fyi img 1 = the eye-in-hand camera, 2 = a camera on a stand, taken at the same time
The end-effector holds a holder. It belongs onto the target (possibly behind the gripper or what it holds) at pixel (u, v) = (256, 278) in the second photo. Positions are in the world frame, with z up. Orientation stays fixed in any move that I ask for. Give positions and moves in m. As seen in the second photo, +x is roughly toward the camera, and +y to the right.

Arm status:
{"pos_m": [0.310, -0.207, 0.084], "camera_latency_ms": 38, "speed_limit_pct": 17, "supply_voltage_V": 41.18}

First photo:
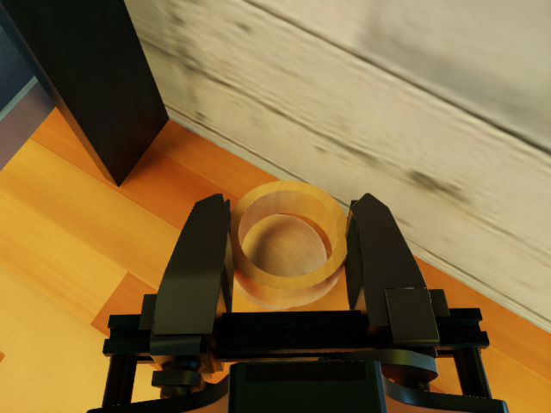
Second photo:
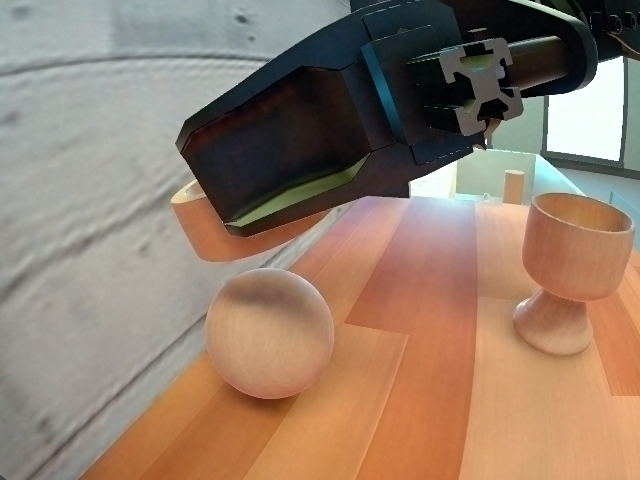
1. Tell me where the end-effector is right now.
[0.310, -0.207, 0.084]
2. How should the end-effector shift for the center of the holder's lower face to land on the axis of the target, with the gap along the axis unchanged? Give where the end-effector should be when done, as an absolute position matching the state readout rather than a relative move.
[0.313, -0.212, 0.084]
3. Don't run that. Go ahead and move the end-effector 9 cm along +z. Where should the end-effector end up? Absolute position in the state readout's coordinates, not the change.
[0.310, -0.207, 0.174]
